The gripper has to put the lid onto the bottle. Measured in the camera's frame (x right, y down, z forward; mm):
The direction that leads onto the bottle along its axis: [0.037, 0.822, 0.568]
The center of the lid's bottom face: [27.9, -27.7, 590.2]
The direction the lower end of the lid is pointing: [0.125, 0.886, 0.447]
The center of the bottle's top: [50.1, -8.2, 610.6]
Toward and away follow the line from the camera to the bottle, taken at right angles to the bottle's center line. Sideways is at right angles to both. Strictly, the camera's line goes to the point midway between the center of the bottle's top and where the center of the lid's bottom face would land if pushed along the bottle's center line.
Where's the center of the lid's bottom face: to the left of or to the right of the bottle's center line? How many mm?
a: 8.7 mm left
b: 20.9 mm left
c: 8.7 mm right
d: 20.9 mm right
b

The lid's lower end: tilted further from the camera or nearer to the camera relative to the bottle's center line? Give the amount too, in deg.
7.6 degrees nearer

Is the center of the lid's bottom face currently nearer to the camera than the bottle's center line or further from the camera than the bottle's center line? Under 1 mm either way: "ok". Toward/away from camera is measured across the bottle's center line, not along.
nearer

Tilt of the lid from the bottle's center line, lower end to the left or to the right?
right
